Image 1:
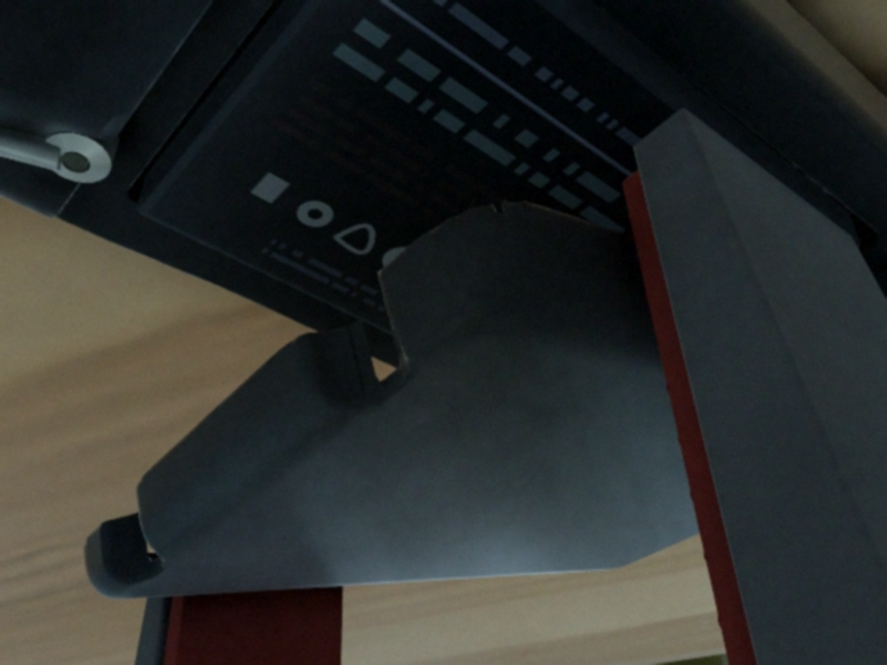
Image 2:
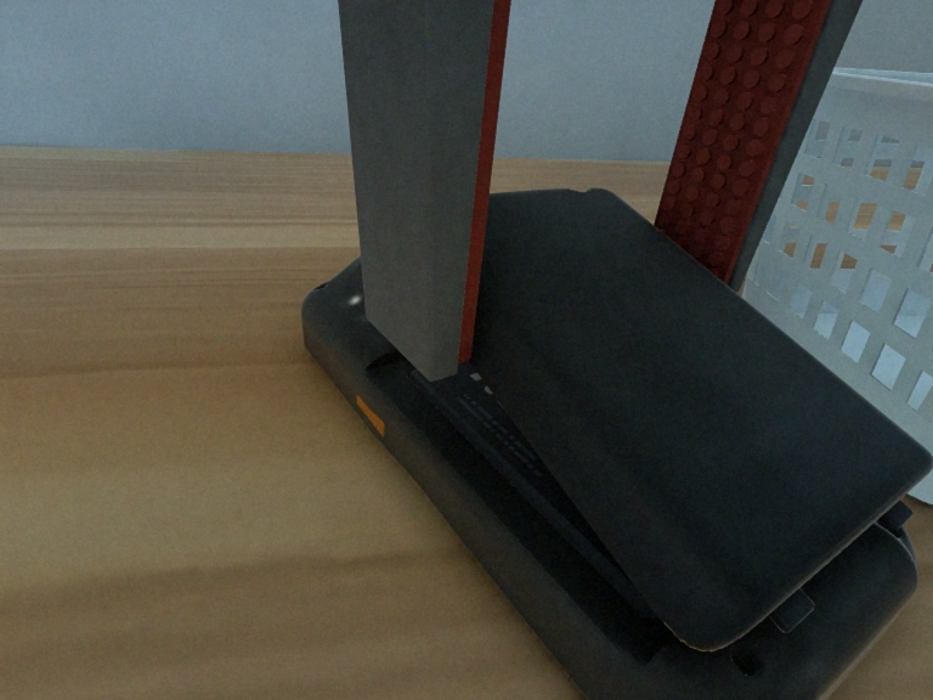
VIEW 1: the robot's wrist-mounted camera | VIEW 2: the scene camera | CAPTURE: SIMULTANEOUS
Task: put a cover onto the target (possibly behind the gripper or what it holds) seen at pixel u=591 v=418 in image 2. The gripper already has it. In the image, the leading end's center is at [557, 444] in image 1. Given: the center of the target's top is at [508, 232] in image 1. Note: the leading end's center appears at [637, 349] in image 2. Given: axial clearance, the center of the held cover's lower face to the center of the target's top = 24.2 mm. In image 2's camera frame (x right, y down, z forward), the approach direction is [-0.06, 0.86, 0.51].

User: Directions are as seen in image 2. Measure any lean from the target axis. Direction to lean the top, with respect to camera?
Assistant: Away from the camera.
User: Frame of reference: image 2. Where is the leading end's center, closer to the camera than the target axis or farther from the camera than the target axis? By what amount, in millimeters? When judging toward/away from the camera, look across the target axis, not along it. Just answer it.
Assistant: 9.4 mm closer
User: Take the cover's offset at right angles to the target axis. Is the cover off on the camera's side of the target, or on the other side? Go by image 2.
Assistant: the camera's side
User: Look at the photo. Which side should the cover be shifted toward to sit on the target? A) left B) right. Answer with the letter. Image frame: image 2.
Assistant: A
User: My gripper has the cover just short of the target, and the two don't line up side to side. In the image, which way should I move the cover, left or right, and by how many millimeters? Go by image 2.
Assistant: Left, 5.7 mm
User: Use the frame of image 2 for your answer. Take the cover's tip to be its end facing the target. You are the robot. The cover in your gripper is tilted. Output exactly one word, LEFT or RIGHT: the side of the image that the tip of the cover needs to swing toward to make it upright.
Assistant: RIGHT
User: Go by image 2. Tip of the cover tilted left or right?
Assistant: Left
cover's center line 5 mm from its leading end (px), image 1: [571, 485]
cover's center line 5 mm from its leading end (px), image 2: [650, 329]
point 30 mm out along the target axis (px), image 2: [618, 295]
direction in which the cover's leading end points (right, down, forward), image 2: [-0.25, 0.70, 0.67]
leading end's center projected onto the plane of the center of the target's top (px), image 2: [612, 451]
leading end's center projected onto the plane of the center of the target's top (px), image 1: [543, 283]
